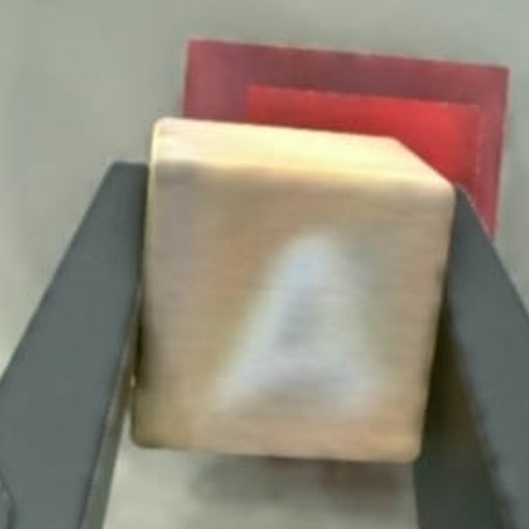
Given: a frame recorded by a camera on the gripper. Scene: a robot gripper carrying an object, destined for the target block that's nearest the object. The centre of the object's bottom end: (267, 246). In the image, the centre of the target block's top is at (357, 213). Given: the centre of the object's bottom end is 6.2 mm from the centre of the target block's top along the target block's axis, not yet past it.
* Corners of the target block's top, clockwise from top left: (248, 84), (485, 105), (464, 340), (228, 321)
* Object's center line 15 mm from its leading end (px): (278, 280)
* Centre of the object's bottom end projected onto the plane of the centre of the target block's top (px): (266, 244)
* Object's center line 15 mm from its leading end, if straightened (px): (268, 251)
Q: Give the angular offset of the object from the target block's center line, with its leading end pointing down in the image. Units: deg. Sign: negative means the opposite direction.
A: -12
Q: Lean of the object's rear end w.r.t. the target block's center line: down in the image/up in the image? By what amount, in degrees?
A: 12° down
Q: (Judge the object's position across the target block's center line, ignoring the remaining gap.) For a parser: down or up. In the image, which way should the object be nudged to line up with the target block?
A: up
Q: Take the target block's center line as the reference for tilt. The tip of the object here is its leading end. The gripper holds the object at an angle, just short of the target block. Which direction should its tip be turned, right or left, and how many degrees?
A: Right, 4 degrees
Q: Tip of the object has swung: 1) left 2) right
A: 1
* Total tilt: 13°
